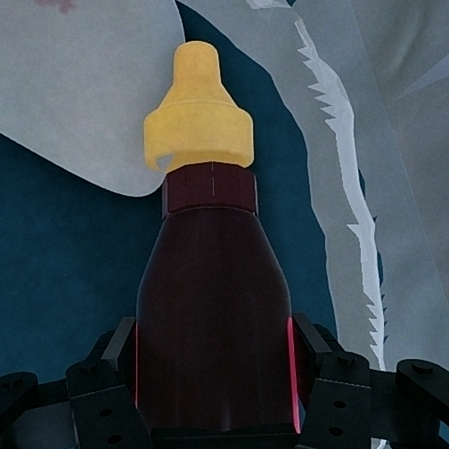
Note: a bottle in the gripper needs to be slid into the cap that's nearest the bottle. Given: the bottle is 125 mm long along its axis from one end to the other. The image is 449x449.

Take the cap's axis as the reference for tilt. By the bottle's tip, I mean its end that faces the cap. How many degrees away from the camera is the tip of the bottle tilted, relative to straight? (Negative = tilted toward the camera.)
13°
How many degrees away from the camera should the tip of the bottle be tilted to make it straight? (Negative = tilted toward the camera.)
-13°
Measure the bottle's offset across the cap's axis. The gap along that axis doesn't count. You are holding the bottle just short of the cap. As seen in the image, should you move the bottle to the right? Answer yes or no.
No
